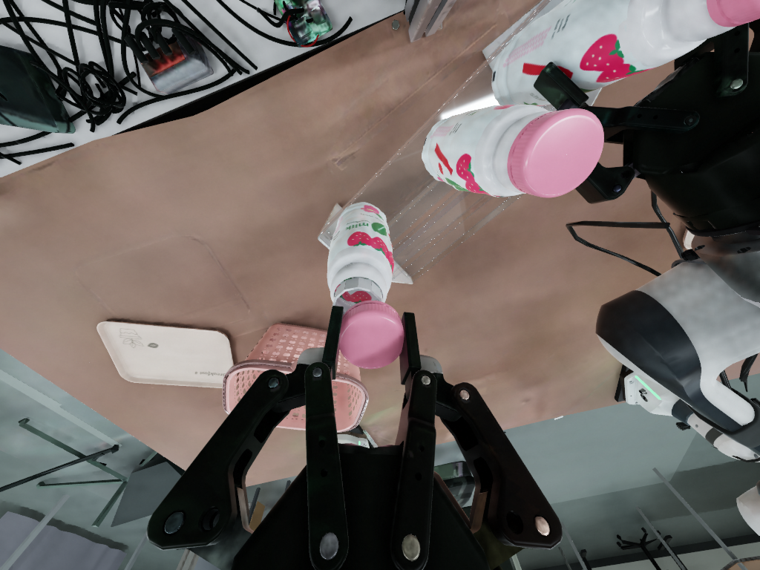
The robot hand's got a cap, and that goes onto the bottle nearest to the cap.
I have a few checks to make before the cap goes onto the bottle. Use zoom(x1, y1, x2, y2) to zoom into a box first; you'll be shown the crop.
zoom(290, 230, 440, 380)
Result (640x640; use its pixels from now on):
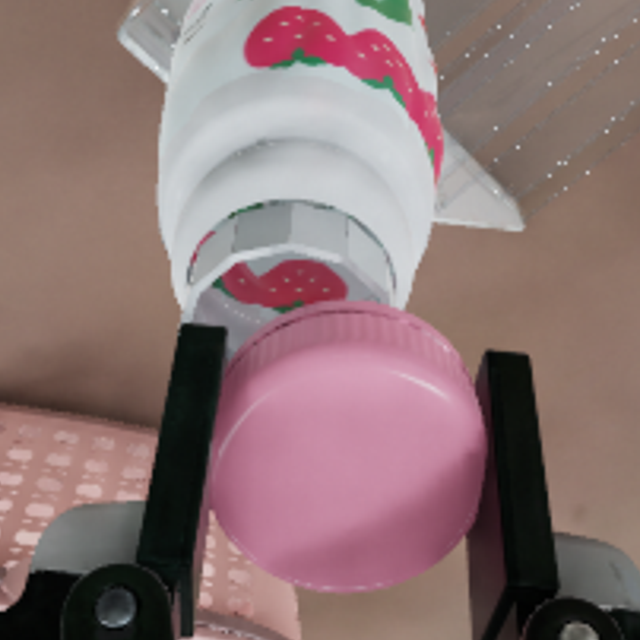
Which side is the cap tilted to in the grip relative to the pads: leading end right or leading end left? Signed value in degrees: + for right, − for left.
0
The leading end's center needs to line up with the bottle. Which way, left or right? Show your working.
Leading end at (346, 421), bottle at (289, 338)
Gap along the axis ≈ 10.9 mm
Pushed straight on, it lands at (345, 377)
Its miss has a component of 56.7 px right
Scale that way ≈ 6.33 px/mm
Offset = 56.7 / 6.33 = 9.0 mm
Final answer: left
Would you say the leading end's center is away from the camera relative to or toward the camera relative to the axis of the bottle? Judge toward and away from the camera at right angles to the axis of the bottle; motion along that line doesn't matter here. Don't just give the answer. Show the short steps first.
Leading end at (346, 421), bottle at (289, 338)
Gap along the axis ≈ 10.9 mm
Pushed straight on, it lands at (345, 377)
Its miss has a component of 38.8 px away from the camera
Scale that way ≈ 5.13 px/mm
Offset = 38.8 / 5.13 = 7.6 mm
Final answer: away
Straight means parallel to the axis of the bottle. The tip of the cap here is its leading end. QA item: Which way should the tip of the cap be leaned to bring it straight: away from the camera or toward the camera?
The tip should be leaned 10° toward the camera.
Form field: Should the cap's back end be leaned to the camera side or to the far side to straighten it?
The back end should be leaned 10° to the far side.
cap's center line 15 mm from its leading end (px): (348, 476)
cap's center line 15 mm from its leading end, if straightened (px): (348, 491)
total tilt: 10°
